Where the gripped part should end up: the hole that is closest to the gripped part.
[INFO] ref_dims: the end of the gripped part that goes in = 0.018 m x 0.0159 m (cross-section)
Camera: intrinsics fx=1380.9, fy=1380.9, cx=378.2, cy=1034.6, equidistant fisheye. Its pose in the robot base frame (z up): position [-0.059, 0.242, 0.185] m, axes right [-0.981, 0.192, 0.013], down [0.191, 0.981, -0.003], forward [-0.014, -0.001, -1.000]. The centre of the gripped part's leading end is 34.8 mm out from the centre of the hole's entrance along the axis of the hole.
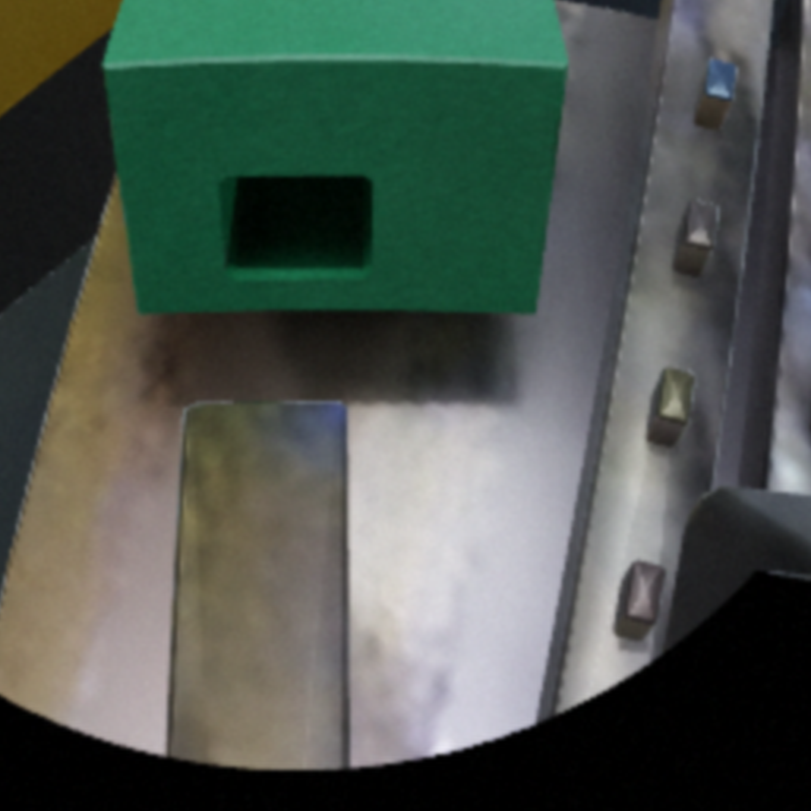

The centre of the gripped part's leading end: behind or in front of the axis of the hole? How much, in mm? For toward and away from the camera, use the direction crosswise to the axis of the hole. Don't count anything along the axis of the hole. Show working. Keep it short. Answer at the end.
Leading end at (268, 437), hole at (296, 228)
Gap along the axis ≈ 34.8 mm
Pushed straight in, it lands at (281, 260)
Its miss has a component of 32.3 px away from the viewer
Scale that way ≈ 6.03 px/mm
Offset = 32.3 / 6.03 = 5.4 mm
Final answer: Behind, 5.4 mm
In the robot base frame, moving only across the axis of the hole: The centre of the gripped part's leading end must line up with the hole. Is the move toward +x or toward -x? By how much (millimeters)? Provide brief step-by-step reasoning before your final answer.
Move to the right ≈ 1.7 mm, along [-0.97, 0.22, -0.08]
Move away from the viewer ≈ -5.3 mm, along [0.16, 0.34, -0.93]
x: 1.7 × -0.97 + -5.3 × 0.16 = -2.5 mm
Final answer: -x, 2.5 mm
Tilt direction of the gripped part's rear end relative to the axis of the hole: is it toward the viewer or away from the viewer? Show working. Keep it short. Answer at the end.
If it were straight, the gripped part would be seen about 44° from end-on
It's seen about 55° from end-on
Its rear end leans 55 - 44 = 11° away from the viewer, so its leading end points toward the viewer
Final answer: Away
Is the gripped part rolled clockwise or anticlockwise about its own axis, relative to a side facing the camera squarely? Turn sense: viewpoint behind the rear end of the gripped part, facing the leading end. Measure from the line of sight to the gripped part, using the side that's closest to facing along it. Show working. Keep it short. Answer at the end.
Across its leading end, its midline runs from (189, 439) to (348, 436)
Square to the camera, that would run from (189, 436) to (347, 438)
So it's rolled about 3° anticlockwise
Final answer: Anticlockwise
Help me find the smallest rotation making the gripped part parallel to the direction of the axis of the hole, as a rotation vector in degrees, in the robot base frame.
[11, -2, -1]
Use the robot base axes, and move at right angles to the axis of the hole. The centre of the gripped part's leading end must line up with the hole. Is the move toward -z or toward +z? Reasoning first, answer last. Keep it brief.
Move to the right ≈ 1.7 mm, along [-0.97, 0.22, -0.08]
Move away from the viewer ≈ -5.3 mm, along [0.16, 0.34, -0.93]
z: 1.7 × -0.08 + -5.3 × -0.93 = 4.8 mm
Final answer: +z
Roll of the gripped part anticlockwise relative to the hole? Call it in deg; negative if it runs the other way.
0
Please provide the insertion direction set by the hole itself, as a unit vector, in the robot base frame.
[-0.18, -0.91, -0.37]
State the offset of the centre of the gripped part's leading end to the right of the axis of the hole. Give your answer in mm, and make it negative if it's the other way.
-1.7
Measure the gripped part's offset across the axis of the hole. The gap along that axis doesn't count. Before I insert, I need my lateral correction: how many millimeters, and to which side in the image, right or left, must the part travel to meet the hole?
1.7 mm, right
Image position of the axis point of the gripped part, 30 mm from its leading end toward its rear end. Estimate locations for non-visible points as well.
(263, 670)
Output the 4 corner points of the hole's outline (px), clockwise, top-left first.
(217, 177), (373, 175), (371, 279), (225, 280)
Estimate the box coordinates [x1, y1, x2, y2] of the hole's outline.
[217, 175, 373, 280]
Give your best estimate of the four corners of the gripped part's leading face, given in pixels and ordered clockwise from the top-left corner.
(182, 398), (348, 395), (347, 473), (195, 476)
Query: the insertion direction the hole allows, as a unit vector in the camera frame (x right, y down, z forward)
[0.00, -0.93, 0.37]
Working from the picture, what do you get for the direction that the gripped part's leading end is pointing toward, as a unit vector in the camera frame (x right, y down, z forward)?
[-0.01, -0.98, 0.18]
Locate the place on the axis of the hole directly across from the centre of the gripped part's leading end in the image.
(285, 403)
